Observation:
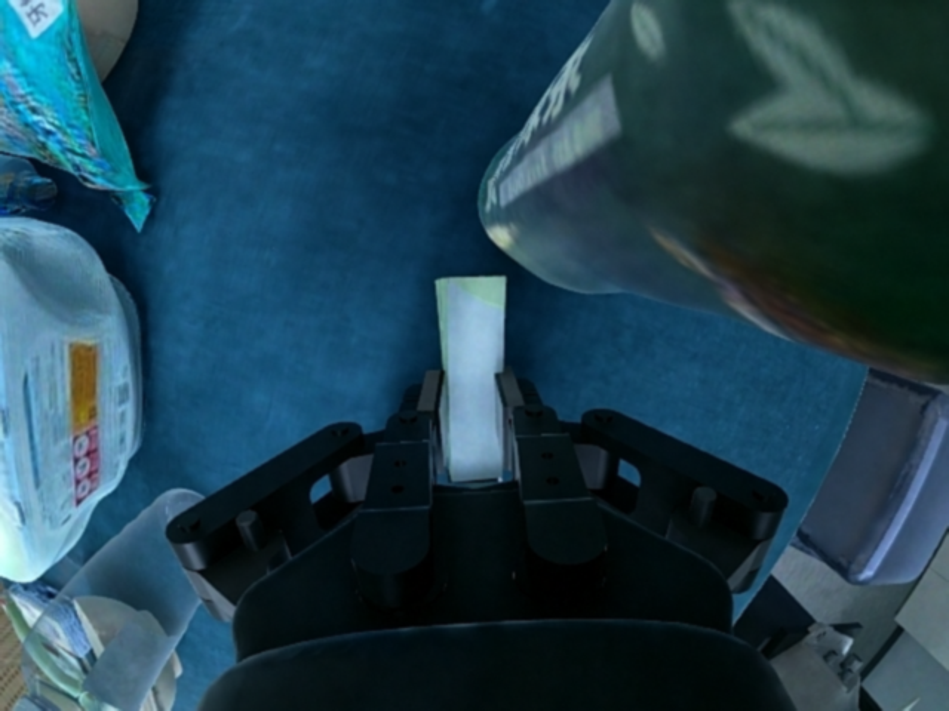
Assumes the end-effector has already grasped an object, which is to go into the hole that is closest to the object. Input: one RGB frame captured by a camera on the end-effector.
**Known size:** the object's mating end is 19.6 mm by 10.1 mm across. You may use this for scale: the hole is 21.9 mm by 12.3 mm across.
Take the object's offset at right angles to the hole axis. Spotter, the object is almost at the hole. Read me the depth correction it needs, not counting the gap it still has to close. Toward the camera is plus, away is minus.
-7 mm
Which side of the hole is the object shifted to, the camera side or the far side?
The camera side, 7 mm.
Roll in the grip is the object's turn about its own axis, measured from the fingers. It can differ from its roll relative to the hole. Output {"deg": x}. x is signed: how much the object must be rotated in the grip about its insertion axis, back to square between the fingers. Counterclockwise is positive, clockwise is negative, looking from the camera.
{"deg": -7.0}
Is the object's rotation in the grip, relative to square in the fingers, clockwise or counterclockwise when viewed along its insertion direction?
Counterclockwise
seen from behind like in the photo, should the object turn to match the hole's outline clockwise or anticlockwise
clockwise
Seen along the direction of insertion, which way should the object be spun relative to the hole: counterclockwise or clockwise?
It should be spun clockwise.
